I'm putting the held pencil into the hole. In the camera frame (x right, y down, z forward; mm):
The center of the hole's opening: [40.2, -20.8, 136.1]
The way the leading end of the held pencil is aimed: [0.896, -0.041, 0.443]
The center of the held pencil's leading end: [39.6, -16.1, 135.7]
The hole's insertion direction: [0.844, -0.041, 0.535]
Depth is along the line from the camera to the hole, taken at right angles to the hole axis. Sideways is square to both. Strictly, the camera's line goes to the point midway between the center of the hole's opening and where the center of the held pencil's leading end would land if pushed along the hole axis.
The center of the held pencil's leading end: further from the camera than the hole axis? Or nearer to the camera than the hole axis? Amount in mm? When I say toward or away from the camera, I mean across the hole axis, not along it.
nearer, 0.7 mm
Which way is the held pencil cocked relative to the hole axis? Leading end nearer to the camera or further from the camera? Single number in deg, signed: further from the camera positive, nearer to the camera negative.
-6.0
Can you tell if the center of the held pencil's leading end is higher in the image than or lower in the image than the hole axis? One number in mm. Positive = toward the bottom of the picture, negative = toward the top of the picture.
4.6
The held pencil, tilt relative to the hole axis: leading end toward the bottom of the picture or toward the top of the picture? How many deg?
up, 0.9°
